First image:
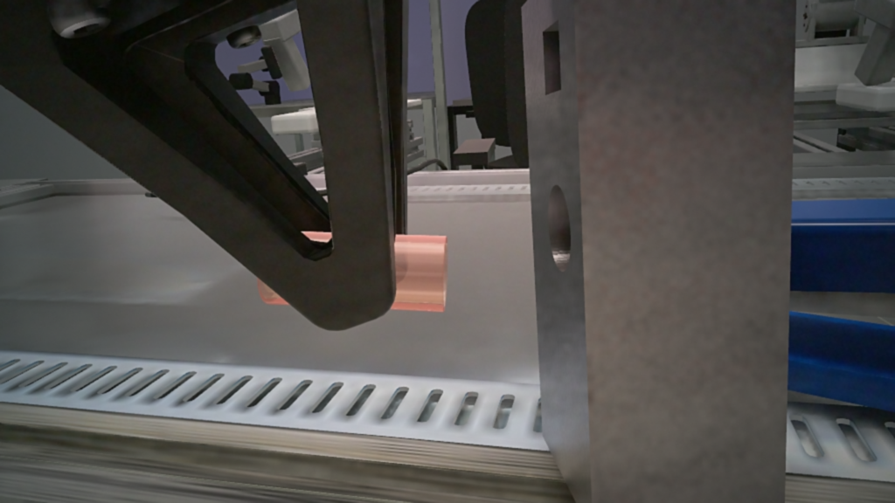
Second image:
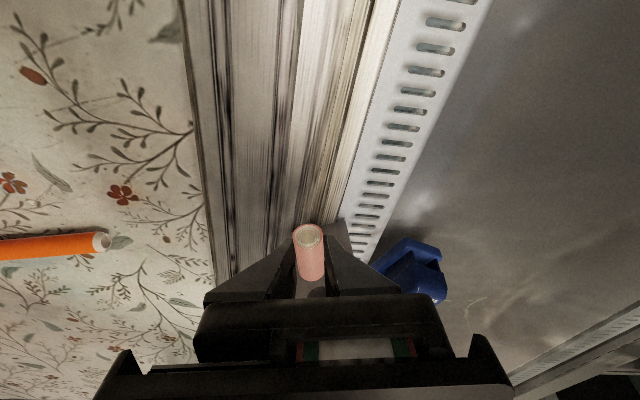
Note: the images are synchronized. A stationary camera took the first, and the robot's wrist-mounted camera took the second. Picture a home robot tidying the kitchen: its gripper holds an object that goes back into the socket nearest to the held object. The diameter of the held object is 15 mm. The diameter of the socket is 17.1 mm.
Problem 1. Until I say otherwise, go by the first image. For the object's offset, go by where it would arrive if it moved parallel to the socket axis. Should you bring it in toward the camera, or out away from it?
In toward the camera
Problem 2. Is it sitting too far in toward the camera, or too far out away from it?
Too far out away from it
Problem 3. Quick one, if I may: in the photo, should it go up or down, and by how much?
Up, 7.0 mm
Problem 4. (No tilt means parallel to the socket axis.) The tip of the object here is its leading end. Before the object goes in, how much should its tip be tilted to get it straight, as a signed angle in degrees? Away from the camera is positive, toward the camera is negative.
+6°
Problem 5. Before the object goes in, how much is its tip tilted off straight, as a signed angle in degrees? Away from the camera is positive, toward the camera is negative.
-6°
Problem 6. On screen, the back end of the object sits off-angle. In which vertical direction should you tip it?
Down
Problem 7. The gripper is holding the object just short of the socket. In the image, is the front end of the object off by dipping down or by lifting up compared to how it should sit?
down
